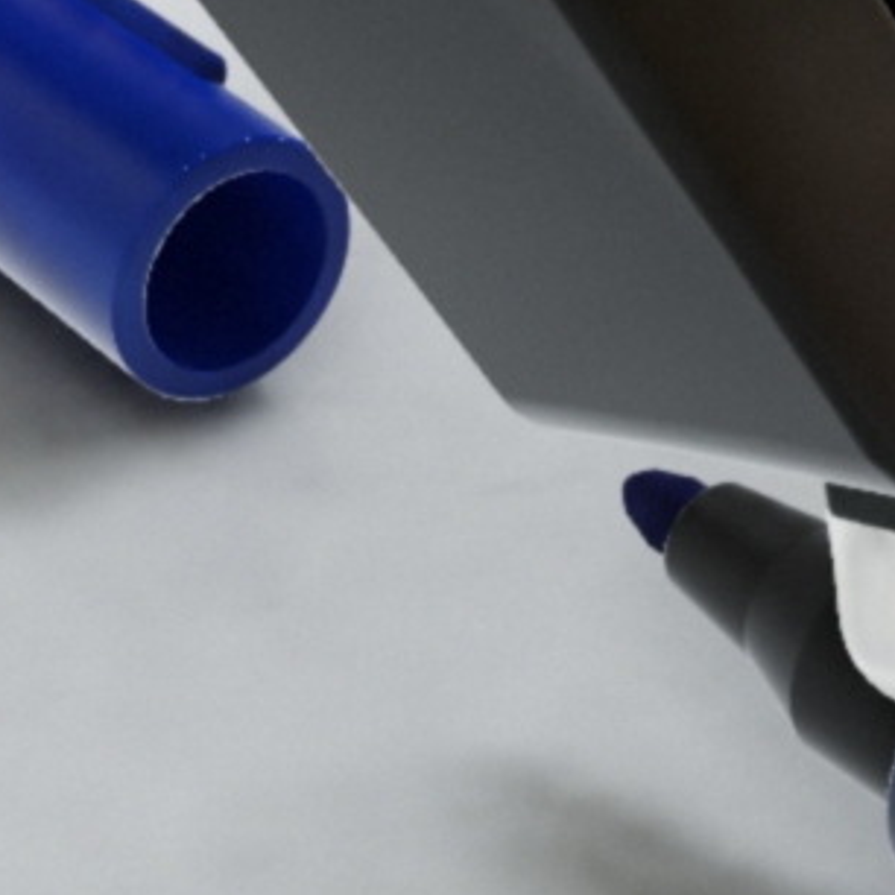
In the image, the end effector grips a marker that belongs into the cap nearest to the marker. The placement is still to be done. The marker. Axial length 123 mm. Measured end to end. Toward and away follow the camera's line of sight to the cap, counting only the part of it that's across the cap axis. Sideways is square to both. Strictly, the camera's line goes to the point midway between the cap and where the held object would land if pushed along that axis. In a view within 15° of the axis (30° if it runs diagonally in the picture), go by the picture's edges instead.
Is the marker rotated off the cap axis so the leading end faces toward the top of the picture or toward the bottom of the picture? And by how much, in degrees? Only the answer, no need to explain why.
down, 1 deg
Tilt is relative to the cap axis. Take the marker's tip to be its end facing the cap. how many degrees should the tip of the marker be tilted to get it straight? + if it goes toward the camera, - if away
+2°
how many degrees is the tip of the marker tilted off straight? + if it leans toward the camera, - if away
-2°
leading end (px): x=629, y=483
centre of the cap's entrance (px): x=236, y=271
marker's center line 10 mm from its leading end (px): x=746, y=561
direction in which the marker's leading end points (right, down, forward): [-0.62, -0.41, 0.66]
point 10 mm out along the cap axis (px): x=335, y=344
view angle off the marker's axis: 50 deg
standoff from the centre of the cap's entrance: 33.9 mm
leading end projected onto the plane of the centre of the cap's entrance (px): x=272, y=226
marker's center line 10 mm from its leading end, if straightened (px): x=745, y=567
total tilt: 2 deg
